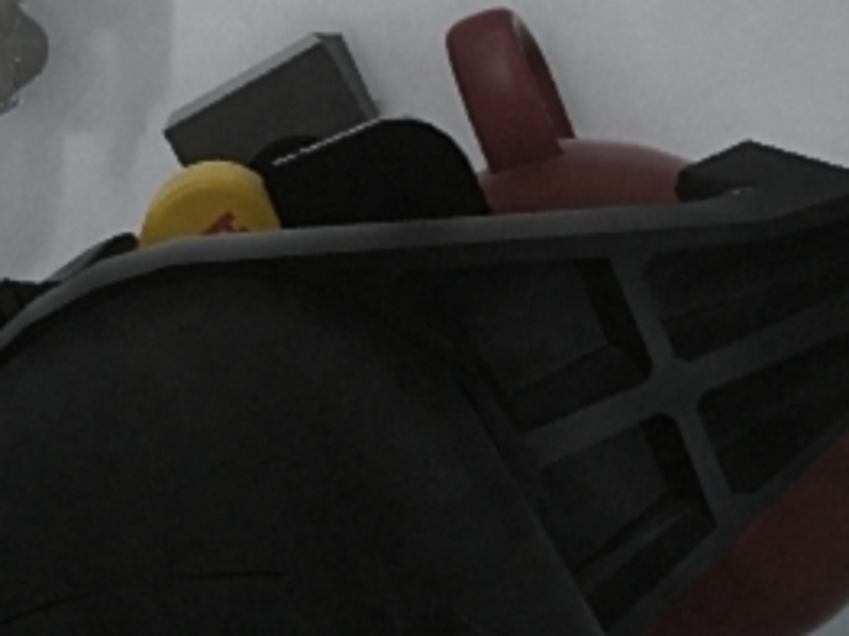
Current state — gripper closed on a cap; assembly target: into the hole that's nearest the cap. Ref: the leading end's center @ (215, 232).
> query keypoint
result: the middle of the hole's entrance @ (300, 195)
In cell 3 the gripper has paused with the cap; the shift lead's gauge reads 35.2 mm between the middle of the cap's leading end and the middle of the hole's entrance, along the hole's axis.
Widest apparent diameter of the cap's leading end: 144 px
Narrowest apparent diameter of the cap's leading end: 141 px
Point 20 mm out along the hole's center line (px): (308, 219)
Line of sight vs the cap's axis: 16°
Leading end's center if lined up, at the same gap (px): (315, 241)
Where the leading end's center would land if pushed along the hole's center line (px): (218, 188)
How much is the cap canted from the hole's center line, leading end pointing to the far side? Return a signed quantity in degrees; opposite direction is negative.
+2
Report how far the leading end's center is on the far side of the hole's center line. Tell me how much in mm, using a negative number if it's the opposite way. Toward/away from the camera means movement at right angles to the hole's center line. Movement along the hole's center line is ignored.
-5
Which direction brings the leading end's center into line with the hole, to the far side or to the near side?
Far side
